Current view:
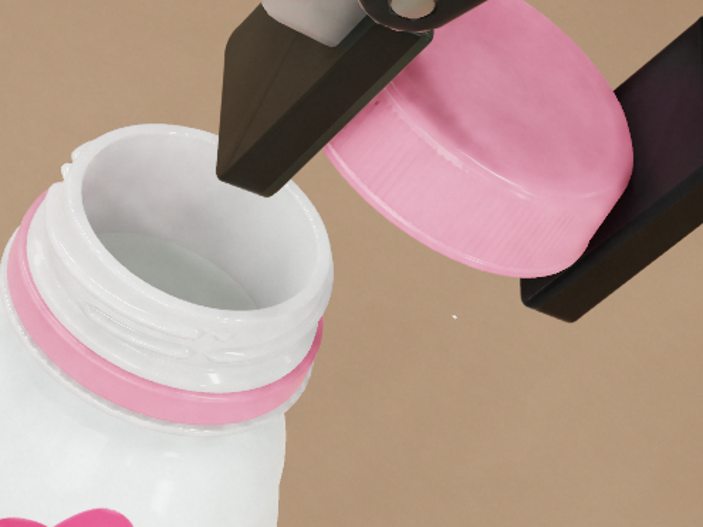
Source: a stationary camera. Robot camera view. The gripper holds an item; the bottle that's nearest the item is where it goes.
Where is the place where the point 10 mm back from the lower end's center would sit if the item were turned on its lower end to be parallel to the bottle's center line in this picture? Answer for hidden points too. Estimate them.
x=476, y=83
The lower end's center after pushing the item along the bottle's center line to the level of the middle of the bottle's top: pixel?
x=364, y=298
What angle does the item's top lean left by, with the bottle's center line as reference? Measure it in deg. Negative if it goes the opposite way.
-10
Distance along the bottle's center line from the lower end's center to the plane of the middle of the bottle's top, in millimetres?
26 mm
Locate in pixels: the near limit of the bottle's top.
x=157, y=300
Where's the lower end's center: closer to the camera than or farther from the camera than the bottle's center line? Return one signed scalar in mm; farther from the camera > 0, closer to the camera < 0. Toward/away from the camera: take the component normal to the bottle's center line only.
0
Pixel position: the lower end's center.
x=444, y=145
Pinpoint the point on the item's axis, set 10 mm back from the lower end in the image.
x=490, y=87
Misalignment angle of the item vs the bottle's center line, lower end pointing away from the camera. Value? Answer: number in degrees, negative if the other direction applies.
-4
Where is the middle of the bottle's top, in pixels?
x=201, y=218
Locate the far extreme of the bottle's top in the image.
x=242, y=142
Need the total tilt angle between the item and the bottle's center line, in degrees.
11
